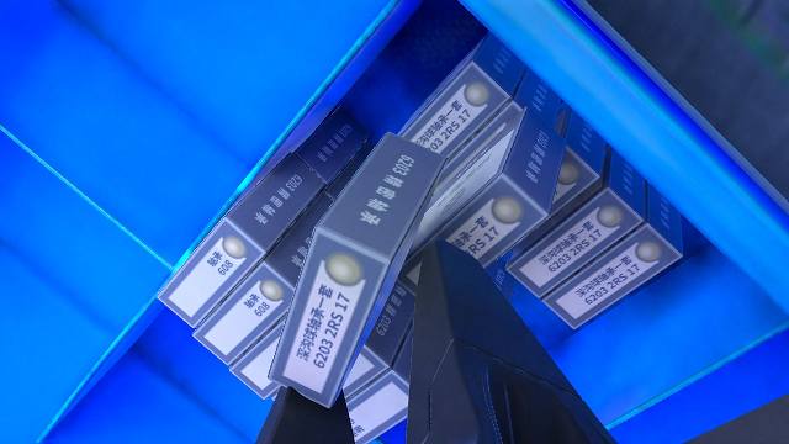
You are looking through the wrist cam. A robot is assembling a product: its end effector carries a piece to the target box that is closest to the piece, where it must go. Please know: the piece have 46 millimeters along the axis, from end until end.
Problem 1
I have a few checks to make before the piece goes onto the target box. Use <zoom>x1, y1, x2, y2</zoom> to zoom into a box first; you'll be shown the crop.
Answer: <zoom>240, 0, 610, 370</zoom>
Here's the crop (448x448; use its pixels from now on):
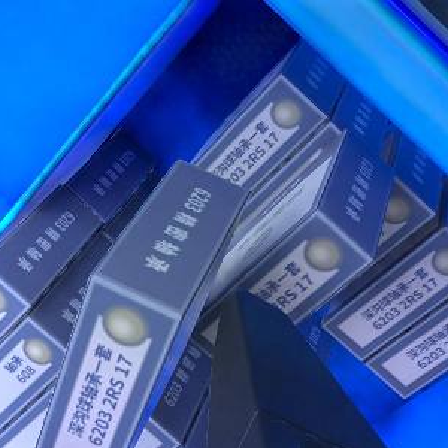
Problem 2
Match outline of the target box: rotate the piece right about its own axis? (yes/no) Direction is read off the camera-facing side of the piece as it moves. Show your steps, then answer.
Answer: Across its leading end, its midline runs from (146, 245) to (215, 277)
Matched to the target box, that would run from (152, 236) to (209, 286)
So it's rolled about 20° left
Final answer: Yes
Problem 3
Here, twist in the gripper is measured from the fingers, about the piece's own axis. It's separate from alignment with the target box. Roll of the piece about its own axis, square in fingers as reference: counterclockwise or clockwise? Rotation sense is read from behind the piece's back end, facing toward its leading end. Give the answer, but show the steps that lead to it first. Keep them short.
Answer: Across its leading end, its midline runs from (146, 245) to (215, 277)
Square in the fingers, that would run from (152, 236) to (208, 286)
So it's rolled about 20° counterclockwise
Final answer: Counterclockwise
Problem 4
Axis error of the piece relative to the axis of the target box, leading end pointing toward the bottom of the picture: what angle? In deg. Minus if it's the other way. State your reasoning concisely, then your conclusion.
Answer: Leading end at (180, 261)
30 mm back along its center line: (131, 342)
If it were straight, that would be at (131, 340)
The difference has a component of 2.4 px toward the bottom of the picture
At about 4.51 px/mm, that's 2.4 / 4.51 = 0.5 mm
Its back end leans asin(0.5 / 30) = 1° that way, so its leading end points toward the top of the picture
Final answer: -1
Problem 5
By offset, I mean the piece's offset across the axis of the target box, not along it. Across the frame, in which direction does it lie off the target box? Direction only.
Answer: left
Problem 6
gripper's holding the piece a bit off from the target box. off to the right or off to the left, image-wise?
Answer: to the left
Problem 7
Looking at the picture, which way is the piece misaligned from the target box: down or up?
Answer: Down
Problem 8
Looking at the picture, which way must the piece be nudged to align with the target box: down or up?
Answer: Up
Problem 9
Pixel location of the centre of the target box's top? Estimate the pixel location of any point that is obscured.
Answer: (244, 156)
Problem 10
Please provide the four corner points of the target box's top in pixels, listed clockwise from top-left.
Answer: (280, 70), (330, 118), (212, 232), (166, 191)
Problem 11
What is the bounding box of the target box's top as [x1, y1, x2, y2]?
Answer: [166, 70, 330, 232]
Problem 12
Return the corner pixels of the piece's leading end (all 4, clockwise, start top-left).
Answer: (178, 156), (252, 190), (182, 352), (118, 322)
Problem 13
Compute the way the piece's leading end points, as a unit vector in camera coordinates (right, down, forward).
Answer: [0.29, -0.50, 0.82]
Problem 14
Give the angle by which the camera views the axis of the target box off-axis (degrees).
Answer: 26
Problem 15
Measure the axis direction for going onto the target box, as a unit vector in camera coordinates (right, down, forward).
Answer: [0.29, -0.48, 0.82]
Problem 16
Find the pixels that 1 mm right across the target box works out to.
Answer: 3.9
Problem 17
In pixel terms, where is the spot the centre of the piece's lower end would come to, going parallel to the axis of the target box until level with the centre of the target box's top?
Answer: (235, 173)
